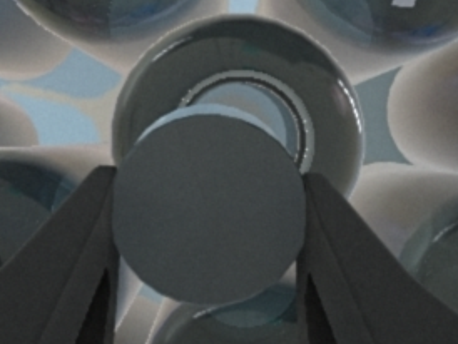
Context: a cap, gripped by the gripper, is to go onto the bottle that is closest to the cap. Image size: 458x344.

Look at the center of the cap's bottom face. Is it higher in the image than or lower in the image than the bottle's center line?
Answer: lower

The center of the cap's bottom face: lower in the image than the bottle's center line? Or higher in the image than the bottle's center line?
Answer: lower

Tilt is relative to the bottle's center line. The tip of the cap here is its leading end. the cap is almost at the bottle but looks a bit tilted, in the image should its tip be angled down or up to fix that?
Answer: its tip should be angled down.

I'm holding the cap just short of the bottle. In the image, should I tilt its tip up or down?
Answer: Down

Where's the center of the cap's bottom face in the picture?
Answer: [209, 190]

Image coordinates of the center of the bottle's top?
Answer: [242, 141]

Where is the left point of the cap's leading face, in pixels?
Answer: [121, 189]

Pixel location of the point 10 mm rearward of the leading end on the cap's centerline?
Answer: [208, 203]

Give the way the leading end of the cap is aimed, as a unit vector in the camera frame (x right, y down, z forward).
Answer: [-0.05, 0.06, 1.00]

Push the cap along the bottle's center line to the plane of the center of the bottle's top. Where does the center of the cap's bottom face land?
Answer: [209, 188]
